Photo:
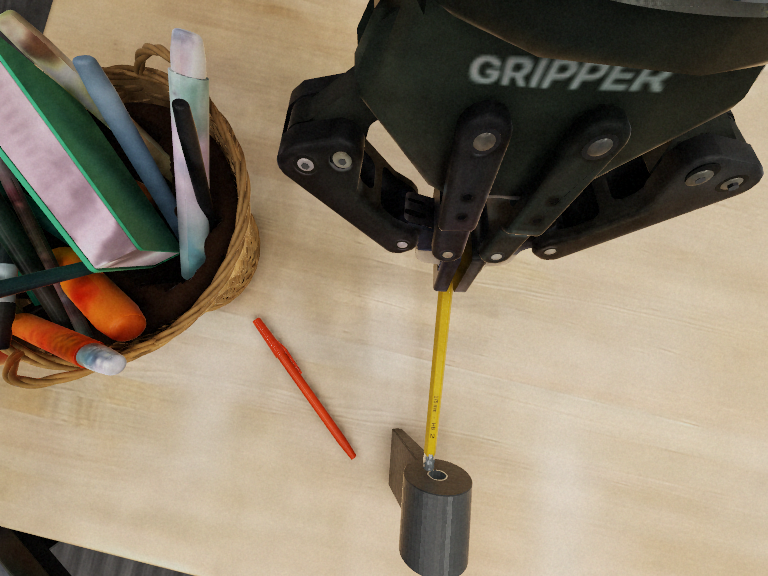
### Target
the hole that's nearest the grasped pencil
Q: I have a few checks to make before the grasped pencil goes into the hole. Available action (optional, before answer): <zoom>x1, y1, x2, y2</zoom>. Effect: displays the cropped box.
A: <zoom>390, 400, 490, 500</zoom>
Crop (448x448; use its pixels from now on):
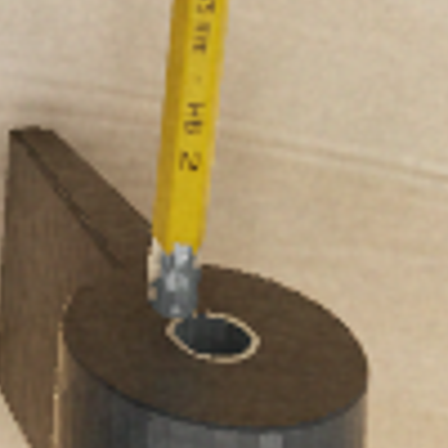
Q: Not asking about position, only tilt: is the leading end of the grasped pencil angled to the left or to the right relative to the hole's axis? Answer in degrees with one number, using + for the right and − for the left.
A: -2
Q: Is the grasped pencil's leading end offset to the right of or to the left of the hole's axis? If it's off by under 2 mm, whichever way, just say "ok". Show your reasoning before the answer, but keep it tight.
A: Leading end at [172, 297], hole at [212, 335]
Gap along the axis ≈ 4.7 mm
Pushed straight in, it lands at [170, 329]
Its miss has a component of 42.5 px to the left
Scale that way ≈ 6.8 px/mm
Offset = 42.5 / 6.8 = 6.2 mm
Answer: Left
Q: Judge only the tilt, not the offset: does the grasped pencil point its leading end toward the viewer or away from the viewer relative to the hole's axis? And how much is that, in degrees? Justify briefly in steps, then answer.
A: If it were straight, the grasped pencil would be seen about 64° from end-on
It's seen about 43° from end-on
Its rear end leans 64 - 43 = 21° toward the viewer, so its leading end points away from the viewer
Answer: Away, 21°
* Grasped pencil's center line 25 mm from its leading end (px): [185, 165]
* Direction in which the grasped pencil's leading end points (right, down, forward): [-0.03, 0.95, 0.32]
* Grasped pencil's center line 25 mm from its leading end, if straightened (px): [183, 129]
